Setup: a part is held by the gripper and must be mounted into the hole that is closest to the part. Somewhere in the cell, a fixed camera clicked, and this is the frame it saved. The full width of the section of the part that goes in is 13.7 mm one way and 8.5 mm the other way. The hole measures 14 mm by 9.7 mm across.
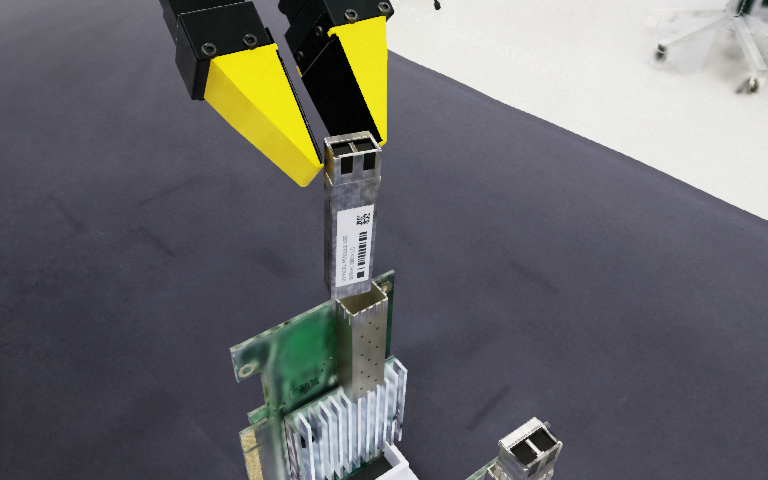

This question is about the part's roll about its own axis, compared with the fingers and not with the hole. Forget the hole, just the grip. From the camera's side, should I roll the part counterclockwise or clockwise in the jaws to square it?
counterclockwise
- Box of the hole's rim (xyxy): [336, 280, 387, 315]
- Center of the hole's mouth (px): (361, 297)
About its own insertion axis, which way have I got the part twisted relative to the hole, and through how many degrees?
Clockwise, through 14.8 degrees.
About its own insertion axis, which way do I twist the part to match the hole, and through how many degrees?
Counterclockwise, through 14.8 degrees.
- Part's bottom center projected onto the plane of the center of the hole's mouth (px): (347, 300)
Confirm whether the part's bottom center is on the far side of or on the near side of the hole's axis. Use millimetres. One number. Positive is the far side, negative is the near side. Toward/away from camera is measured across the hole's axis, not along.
-1
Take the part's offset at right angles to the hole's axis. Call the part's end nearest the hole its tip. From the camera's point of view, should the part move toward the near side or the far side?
Toward the far side.
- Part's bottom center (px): (347, 287)
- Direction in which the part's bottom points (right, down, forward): [-0.07, 0.72, 0.69]
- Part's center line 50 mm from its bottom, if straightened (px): (345, 160)
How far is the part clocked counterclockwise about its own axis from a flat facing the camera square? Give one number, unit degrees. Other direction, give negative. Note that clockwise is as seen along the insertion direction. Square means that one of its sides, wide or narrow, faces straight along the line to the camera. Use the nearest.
20.5
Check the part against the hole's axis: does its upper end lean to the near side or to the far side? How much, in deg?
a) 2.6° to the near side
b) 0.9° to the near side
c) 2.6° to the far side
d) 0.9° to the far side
a
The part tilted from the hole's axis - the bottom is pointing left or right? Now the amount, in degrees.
Left, 2.1°
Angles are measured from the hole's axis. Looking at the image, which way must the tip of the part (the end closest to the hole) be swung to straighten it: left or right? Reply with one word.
right
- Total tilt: 3.4°
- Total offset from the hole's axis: 5 mm
